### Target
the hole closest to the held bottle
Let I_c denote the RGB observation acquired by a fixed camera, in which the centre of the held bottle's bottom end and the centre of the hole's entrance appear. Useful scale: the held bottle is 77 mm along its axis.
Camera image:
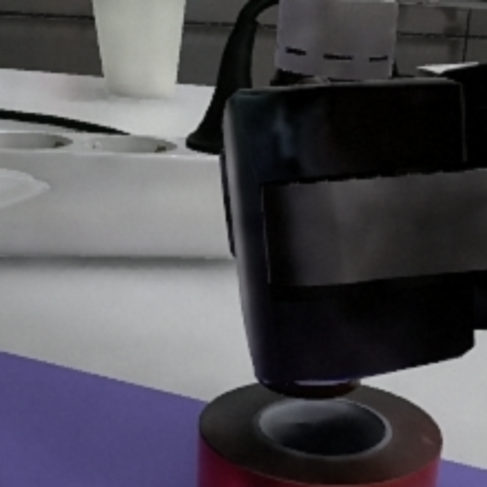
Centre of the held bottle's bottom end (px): (307,377)
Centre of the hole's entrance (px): (324,425)
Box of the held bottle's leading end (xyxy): [253, 355, 360, 402]
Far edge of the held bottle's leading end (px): (309,355)
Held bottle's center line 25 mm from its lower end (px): (316,267)
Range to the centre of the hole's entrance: 20.7 cm
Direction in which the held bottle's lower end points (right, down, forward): [-0.09, 0.89, 0.44]
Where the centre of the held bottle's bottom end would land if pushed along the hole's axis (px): (304,412)
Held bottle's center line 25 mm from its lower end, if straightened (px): (315,265)
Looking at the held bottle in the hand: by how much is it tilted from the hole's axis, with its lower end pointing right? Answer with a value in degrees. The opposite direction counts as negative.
-1
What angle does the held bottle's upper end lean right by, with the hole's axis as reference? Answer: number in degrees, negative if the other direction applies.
1
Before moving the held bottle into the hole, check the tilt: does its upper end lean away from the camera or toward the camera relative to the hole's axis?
Toward
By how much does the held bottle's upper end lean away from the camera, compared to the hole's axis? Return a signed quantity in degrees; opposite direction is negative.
-3
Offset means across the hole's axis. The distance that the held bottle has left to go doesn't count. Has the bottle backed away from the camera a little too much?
Yes
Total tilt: 3°
